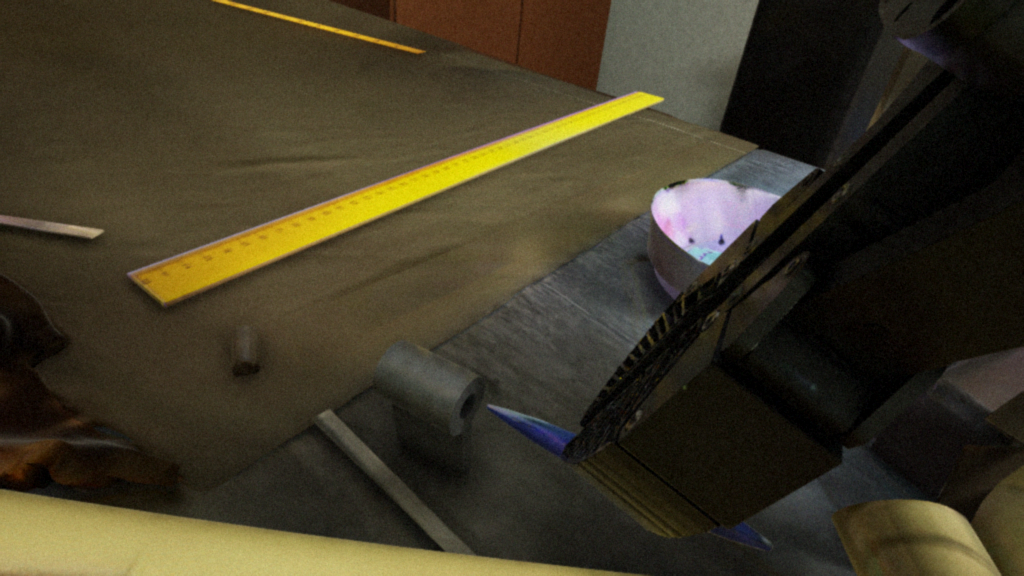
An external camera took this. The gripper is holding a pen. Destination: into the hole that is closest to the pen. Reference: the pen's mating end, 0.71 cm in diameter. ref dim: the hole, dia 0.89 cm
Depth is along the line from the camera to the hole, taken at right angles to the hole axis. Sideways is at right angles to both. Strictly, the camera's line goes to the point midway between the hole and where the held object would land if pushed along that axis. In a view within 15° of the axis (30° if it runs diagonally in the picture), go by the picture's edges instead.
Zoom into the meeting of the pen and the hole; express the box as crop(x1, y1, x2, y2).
crop(430, 340, 570, 480)
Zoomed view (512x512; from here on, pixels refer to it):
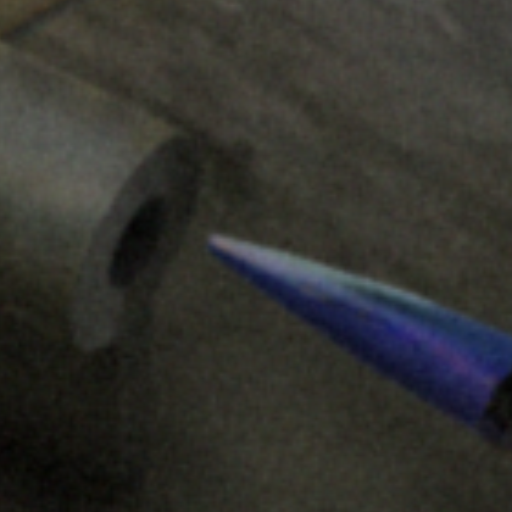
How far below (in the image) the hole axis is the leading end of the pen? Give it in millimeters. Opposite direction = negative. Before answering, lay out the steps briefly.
Leading end at [209, 241], hole at [138, 242]
Gap along the axis ≈ 6.3 mm
Pushed straight in, it lands at [146, 209]
Its miss has a component of 33.1 px toward the top of the picture
Scale that way ≈ 11.97 px/mm
Offset = 33.1 / 11.97 = 2.8 mm
=> -2.8
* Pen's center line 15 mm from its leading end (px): [367, 320]
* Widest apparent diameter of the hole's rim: 106 px
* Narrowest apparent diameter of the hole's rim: 37 px
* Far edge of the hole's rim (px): [154, 250]
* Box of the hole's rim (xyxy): [108, 194, 167, 290]
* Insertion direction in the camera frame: [-0.86, -0.35, 0.37]
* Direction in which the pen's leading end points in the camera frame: [-0.88, -0.37, 0.31]
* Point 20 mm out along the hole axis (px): [340, 347]
